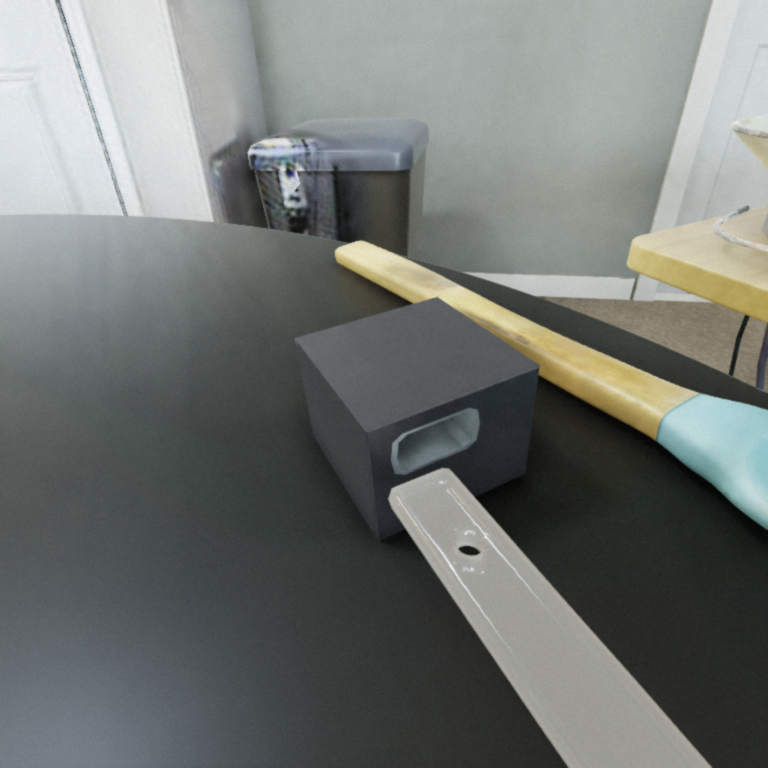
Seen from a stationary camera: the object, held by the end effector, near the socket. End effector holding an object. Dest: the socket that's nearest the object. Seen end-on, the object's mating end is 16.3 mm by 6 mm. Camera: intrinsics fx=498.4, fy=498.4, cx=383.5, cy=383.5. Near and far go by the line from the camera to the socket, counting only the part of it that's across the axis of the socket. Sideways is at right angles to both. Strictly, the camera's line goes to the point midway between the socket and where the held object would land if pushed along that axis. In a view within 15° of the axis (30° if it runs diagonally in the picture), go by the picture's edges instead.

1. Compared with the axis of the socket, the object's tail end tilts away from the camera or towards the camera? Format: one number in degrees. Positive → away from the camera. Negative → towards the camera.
+1
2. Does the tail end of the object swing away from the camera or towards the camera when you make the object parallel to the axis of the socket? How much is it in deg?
1 deg towards
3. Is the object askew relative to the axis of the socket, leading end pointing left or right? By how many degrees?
1 deg right
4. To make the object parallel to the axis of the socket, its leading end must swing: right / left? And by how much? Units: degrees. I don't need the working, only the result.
1 deg left
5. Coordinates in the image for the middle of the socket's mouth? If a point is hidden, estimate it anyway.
(436, 441)
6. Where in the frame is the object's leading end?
(416, 482)
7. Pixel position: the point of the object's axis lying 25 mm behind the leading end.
(484, 571)
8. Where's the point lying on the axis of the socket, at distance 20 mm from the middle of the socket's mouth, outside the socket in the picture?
(488, 496)
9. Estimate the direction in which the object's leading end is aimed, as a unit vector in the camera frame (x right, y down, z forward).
[-0.45, -0.51, 0.73]
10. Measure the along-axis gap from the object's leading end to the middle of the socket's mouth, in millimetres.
7
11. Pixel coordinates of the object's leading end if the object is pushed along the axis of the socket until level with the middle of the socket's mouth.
(401, 462)
